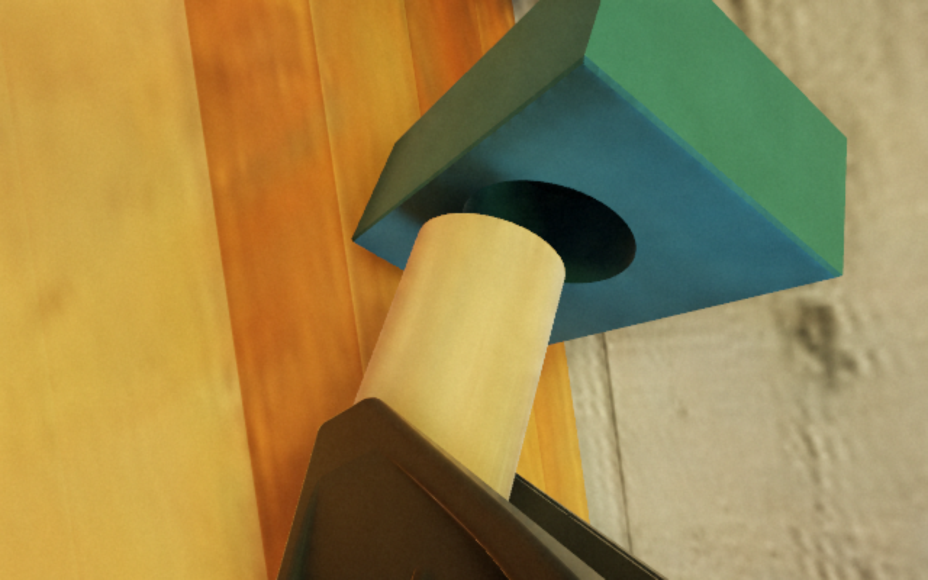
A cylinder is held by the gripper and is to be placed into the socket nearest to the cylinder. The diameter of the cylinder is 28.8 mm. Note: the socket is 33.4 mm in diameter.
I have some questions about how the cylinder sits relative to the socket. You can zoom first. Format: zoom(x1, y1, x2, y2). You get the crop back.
zoom(320, 140, 710, 530)
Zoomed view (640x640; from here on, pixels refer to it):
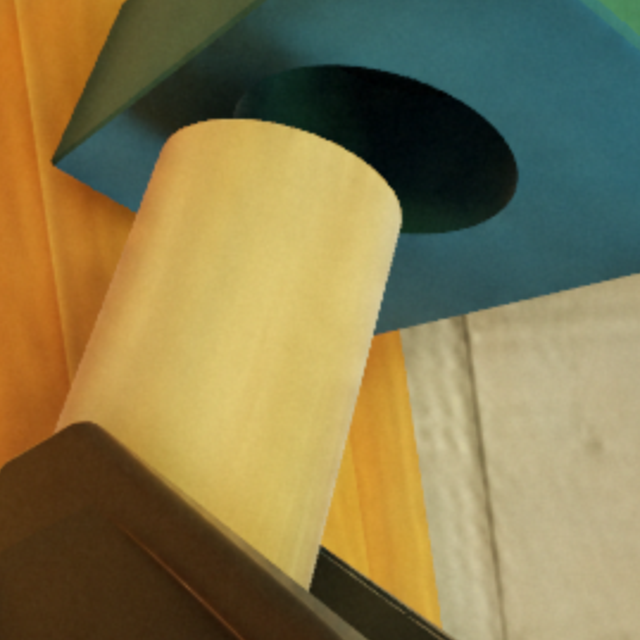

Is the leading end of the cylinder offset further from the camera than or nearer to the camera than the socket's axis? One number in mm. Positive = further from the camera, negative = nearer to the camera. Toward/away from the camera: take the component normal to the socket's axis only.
2.3

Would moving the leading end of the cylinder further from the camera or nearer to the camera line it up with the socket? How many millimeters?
nearer, 2.3 mm
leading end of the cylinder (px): (280, 188)
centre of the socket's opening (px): (370, 158)
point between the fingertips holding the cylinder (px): (159, 498)
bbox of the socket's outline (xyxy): [232, 65, 518, 234]
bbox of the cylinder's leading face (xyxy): [162, 114, 402, 249]
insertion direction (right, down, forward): [0.29, -0.86, 0.42]
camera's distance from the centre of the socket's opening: 11.6 cm
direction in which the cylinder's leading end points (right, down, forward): [0.29, -0.87, 0.41]
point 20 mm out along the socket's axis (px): (326, 311)
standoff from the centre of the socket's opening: 6.0 mm
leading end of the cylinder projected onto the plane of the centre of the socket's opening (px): (293, 146)
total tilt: 1°
